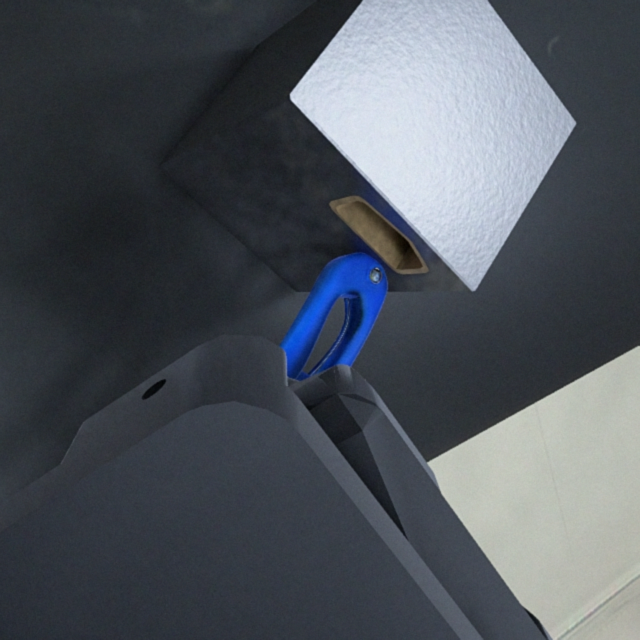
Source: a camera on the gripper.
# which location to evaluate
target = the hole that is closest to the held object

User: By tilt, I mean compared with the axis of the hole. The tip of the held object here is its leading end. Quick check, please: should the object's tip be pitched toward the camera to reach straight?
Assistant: Yes

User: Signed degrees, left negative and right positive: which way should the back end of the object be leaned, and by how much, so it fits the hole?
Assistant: -4°

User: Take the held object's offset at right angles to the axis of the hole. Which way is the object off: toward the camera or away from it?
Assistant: Away from the camera, 15.3 mm.
